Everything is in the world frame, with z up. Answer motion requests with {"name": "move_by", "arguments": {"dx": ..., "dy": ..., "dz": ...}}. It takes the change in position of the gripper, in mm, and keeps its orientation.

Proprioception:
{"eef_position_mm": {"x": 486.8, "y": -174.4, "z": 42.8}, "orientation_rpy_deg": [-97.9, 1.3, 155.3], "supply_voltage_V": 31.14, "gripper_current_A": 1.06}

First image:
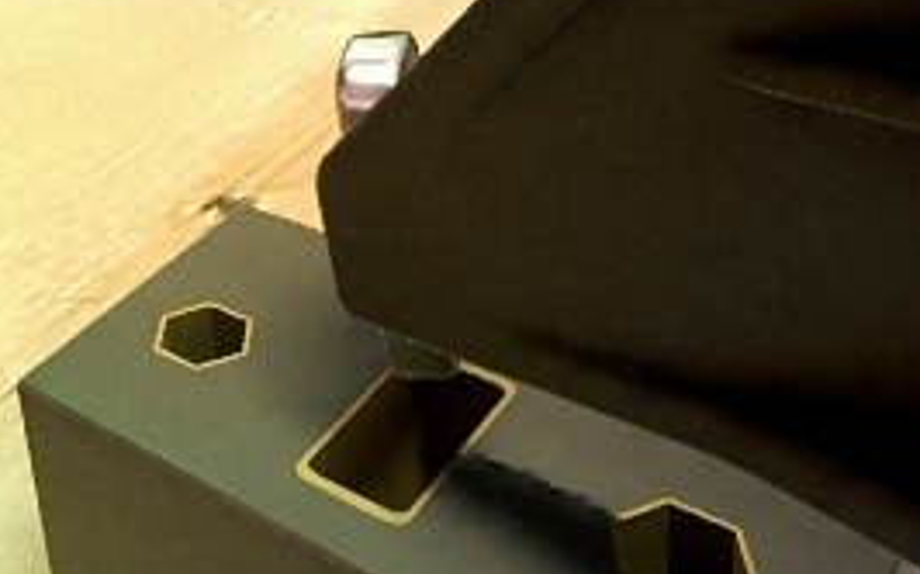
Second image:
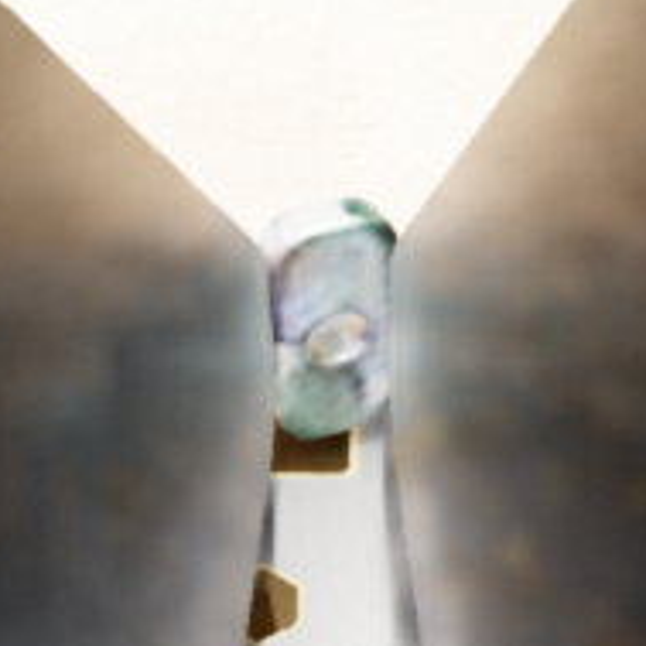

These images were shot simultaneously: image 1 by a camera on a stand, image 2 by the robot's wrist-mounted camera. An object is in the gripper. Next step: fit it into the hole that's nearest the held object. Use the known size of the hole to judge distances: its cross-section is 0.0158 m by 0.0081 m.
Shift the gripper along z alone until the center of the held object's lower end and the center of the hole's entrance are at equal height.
{"name": "move_by", "arguments": {"dx": 0.0, "dy": 0.0, "dz": -2.1}}
